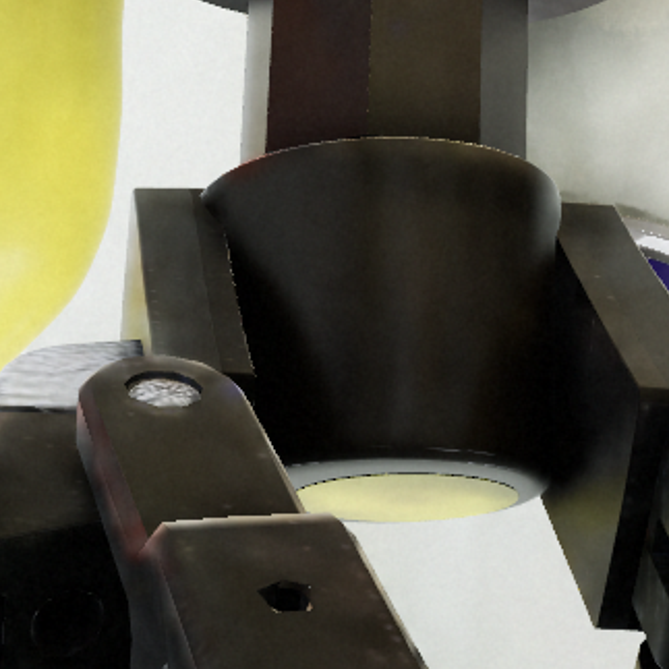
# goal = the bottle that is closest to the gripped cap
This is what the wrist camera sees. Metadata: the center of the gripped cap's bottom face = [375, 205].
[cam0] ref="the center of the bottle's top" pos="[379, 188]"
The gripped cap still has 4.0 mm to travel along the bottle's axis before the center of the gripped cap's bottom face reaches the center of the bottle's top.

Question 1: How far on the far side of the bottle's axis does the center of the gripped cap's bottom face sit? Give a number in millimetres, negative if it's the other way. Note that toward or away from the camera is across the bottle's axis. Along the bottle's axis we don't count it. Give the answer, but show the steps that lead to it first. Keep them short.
Leading end at [375, 205], bottle at [379, 188]
Gap along the axis ≈ 4.0 mm
Pushed straight on, it lands at [376, 163]
Its miss has a component of 25.6 px closer to the camera
Scale that way ≈ 3.97 px/mm
Offset = 25.6 / 3.97 = 6.4 mm
So: -6.4
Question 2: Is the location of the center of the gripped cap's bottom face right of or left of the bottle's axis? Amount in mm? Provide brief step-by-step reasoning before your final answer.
Leading end at [375, 205], bottle at [379, 188]
Gap along the axis ≈ 4.0 mm
Pushed straight on, it lands at [376, 163]
Its miss has a component of 3.9 px left
Scale that way ≈ 11.06 px/mm
Offset = 3.9 / 11.06 = 0.4 mm
So: Left, 0.4 mm
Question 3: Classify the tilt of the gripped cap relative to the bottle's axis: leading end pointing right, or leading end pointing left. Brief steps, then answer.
Leading end at [375, 205]
20 mm back along its center line: [381, 422]
If it were straight, that would be at [368, 422]
The difference has a component of 13.1 px right
At about 11.73 px/mm, that's 13.1 / 11.73 = 1.1 mm
Its rear end leans asin(1.1 / 20) = 3° that way, so its leading end points left
So: Left
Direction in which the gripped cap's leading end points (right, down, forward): [0.02, -0.96, 0.30]
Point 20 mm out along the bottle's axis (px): [373, 397]
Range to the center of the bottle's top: 18.0 cm
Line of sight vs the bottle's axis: 69°
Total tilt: 3°
